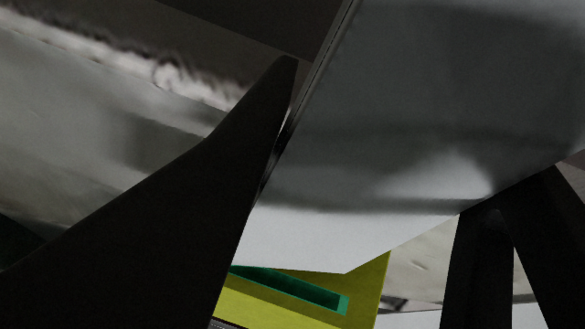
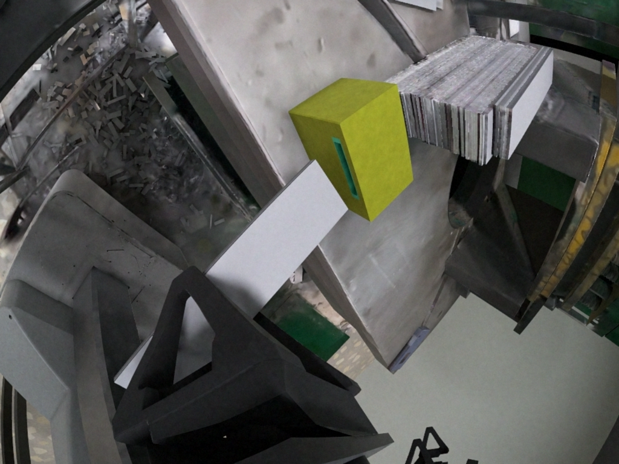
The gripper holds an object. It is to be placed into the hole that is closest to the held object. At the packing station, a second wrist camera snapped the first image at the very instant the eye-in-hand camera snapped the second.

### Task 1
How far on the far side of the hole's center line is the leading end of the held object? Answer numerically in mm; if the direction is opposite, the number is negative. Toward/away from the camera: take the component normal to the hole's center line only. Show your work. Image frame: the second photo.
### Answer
The second photo: leading end at (330, 185), hole at (346, 170)
The first photo: leading end at (285, 262), hole at (283, 283)
Let g be the gap along the axis, d the offset away from the second photo's camera, and s the offset downward in the second photo
s ≈ 0.4 mm
In the second photo it looks 11.9 mm out along the axis: 0.89 g + 0.45 d = 11.9
In the first photo it looks -4.2 mm across the axis (down is positive): -0.96 d - 0.29 s = -4.2
Solving: g = 11.2 mm, d = 4.3 mm
Answer: 4.3
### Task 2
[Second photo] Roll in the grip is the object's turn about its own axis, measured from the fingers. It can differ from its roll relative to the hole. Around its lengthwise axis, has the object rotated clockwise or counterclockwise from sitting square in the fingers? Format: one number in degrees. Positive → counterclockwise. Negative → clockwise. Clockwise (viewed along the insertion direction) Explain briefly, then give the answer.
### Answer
Across its leading end, its midline runs from (313, 159) to (346, 208)
Square in the fingers, that would run from (318, 160) to (341, 207)
So it's rolled about 13° counterclockwise
Answer: 13
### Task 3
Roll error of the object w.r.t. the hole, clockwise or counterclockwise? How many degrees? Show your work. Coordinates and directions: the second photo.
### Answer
Across its leading end, its midline runs from (313, 159) to (346, 208)
Matched to the hole, that would run from (318, 160) to (340, 206)
So it's rolled about 15° counterclockwise
Answer: Counterclockwise, 15 deg
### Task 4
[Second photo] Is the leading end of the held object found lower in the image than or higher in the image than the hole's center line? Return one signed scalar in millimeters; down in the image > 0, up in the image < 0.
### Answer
0.4
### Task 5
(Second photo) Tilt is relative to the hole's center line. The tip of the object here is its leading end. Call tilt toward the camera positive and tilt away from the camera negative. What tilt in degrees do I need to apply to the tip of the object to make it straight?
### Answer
+3°
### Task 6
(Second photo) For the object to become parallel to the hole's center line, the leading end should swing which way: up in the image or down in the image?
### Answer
Down
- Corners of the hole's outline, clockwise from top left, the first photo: (229, 254), (340, 295), (336, 311), (223, 270)
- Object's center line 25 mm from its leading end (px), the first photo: (302, 246)
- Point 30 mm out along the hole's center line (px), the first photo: (311, 259)
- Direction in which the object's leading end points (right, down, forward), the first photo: [-0.19, 0.30, 0.93]
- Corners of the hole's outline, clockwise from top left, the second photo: (333, 141), (340, 143), (358, 196), (351, 193)
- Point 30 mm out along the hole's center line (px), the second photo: (306, 204)
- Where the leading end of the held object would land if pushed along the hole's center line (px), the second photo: (344, 173)
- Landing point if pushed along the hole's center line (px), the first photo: (276, 270)
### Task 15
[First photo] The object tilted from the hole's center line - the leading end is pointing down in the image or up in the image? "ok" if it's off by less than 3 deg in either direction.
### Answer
Up
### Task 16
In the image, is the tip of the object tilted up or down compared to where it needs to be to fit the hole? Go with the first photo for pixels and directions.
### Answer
up
